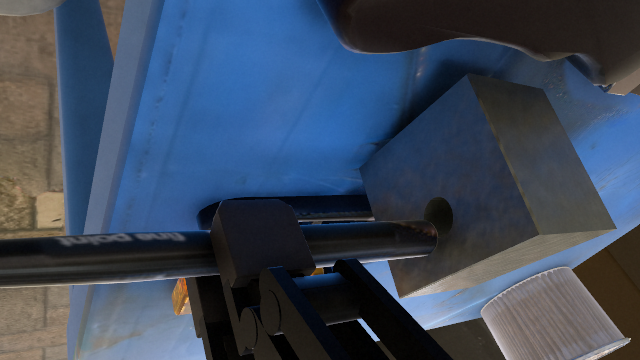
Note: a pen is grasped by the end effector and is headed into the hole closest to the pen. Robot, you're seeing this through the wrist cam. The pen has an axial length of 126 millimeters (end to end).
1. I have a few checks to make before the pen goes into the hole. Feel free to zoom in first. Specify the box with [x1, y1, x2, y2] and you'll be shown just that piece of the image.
[310, 120, 480, 290]
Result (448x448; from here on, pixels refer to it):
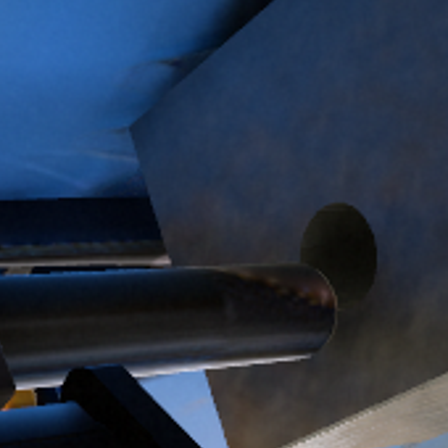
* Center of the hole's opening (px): (336, 255)
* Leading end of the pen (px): (309, 309)
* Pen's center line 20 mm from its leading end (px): (176, 317)
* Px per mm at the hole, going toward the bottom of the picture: 8.7
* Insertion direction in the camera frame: [0.84, 0.02, 0.55]
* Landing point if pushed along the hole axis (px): (323, 308)
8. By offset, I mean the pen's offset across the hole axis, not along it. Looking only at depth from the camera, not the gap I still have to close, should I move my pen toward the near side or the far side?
Toward the near side.
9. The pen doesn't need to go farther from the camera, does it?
No, it doesn't.
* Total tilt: 1°
